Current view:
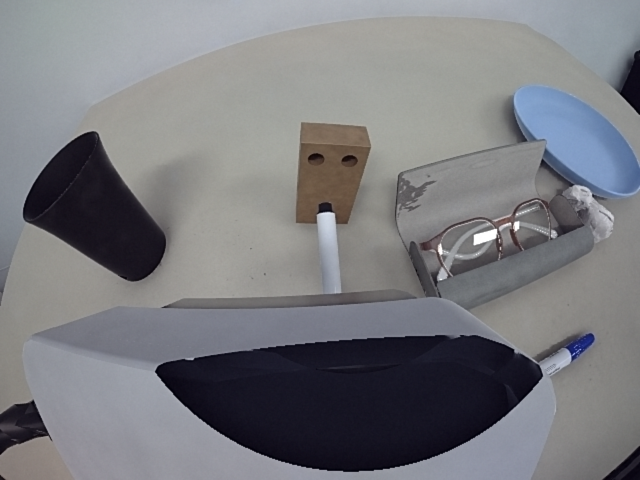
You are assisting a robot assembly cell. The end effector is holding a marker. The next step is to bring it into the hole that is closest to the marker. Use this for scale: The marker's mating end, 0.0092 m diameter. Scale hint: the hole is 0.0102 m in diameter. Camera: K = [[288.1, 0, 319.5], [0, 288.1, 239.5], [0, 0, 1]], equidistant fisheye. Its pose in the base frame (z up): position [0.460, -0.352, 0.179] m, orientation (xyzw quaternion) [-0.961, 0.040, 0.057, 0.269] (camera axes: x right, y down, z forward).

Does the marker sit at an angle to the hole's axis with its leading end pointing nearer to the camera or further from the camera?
nearer
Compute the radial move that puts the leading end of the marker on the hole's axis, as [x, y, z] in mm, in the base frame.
[-3.5, 0.0, -1.7]
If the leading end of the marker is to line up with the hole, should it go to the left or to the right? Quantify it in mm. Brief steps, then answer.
Leading end at (324, 203), hole at (316, 159)
Gap along the axis ≈ 36.2 mm
Pushed straight in, it lands at (321, 156)
Its miss has a component of 5.5 px to the right
Scale that way ≈ 1.67 px/mm
Offset = 5.5 / 1.67 = 3.3 mm
So: 3.3 mm left
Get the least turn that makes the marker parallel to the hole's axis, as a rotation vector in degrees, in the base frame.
[-22, 0, 1]
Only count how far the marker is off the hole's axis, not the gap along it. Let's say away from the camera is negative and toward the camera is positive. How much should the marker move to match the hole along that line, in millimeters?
-2.0 mm
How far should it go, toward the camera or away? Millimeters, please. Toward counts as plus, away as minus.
-2.0 mm
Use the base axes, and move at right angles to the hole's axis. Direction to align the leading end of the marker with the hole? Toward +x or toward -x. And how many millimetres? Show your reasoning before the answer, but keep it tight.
Move to the right ≈ -3.3 mm, along [1.00, 0.00, -0.09]
Move further from the camera ≈ 2.0 mm, along [-0.09, 0.00, -1.00]
x: -3.3 × 1.0 + 2.0 × -0.09 = -3.5 mm
So: 3.5 mm -x
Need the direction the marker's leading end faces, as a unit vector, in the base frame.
[0.02, 0.93, 0.37]
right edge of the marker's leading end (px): (332, 203)
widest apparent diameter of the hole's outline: 17 px
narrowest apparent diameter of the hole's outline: 12 px
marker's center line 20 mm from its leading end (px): (328, 242)
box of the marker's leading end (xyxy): [317, 201, 332, 205]
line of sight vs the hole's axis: 43°
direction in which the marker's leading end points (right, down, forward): [-0.08, -0.98, 0.17]
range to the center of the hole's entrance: 17.5 cm
